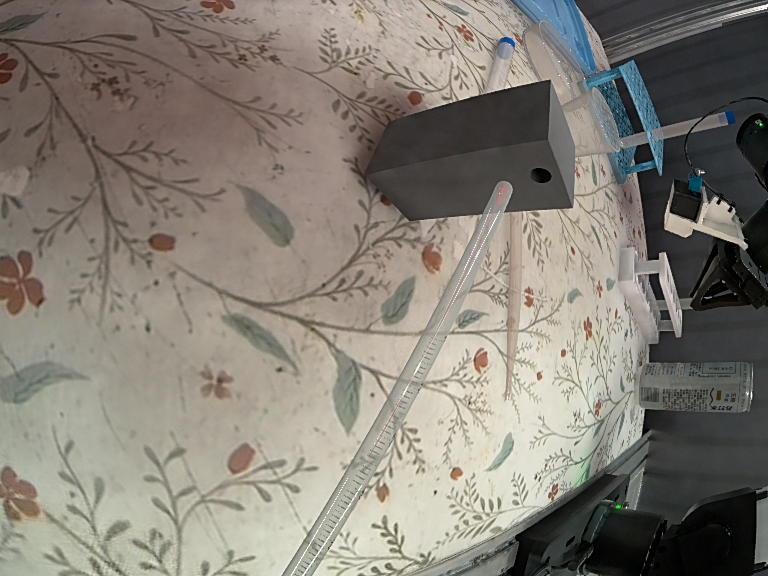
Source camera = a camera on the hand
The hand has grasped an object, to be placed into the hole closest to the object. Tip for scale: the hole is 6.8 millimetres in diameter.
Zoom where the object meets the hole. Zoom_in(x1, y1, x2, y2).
zoom_in(420, 160, 580, 320)
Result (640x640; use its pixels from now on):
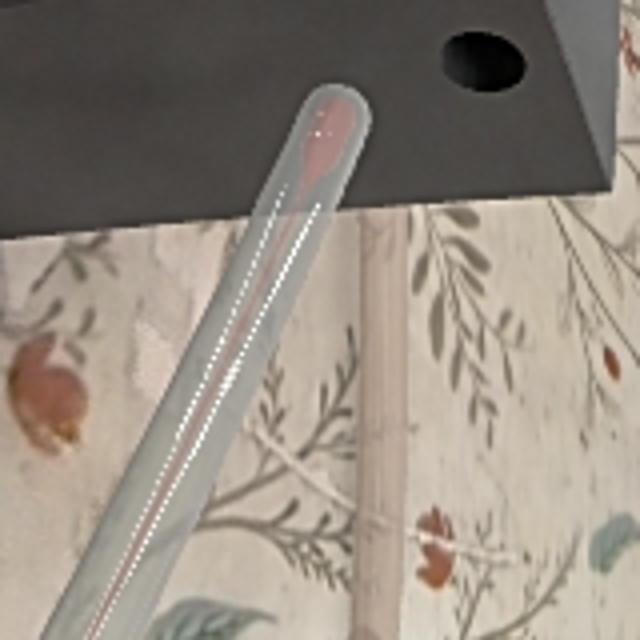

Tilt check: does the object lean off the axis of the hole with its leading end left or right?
Right

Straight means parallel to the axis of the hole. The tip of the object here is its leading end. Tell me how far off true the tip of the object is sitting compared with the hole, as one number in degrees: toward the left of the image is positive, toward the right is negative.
-8°

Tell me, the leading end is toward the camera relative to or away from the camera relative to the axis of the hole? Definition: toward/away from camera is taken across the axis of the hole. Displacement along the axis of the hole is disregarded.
Away

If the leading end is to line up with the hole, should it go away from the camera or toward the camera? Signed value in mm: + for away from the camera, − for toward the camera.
-3

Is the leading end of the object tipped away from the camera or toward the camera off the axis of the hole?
Away

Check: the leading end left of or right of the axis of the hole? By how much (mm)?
10 mm left

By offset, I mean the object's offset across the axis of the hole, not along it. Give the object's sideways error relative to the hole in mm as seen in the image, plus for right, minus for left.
-10 mm

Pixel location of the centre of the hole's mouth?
(482, 62)

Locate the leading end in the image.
(345, 97)

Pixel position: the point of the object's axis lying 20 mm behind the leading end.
(264, 276)

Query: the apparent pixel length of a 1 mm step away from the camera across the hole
8.7

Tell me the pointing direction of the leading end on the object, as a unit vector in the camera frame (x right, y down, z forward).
[0.48, -0.78, 0.41]

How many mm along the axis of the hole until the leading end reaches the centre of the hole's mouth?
3 mm

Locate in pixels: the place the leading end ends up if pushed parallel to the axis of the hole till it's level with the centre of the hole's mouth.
(351, 65)

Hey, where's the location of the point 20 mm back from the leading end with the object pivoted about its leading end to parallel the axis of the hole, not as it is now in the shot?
(302, 316)

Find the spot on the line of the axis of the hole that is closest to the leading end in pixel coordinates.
(478, 95)
